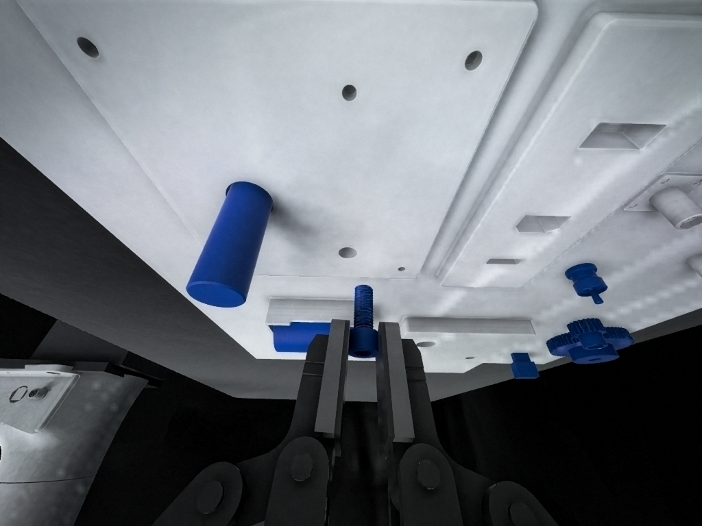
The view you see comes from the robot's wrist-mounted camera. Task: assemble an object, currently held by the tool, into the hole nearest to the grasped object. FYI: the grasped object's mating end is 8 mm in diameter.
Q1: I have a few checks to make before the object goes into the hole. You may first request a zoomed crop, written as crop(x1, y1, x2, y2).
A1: crop(300, 220, 470, 390)
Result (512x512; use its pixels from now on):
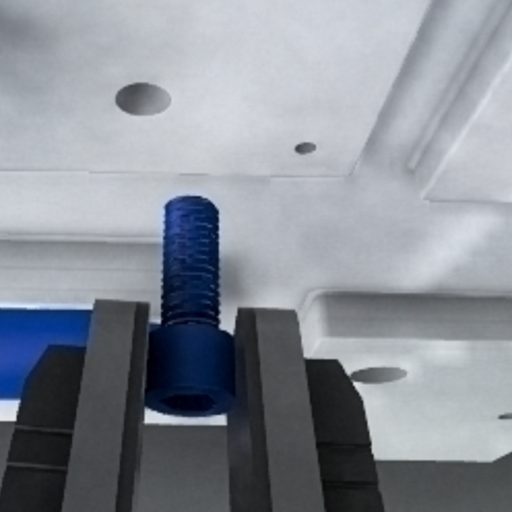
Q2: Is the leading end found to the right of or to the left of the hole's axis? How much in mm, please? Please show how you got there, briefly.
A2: Leading end at [191, 208], hole at [143, 100]
Gap along the axis ≈ 20.0 mm
Pushed straight in, it lands at [189, 100]
Its miss has a component of 46.3 px right
Scale that way ≈ 6.14 px/mm
Offset = 46.3 / 6.14 = 7.5 mm
So: Right, 7.5 mm
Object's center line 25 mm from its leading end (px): [189, 377]
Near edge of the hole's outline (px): [142, 83]
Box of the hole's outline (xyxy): [116, 83, 170, 116]
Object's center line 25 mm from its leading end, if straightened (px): [194, 380]
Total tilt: 3°
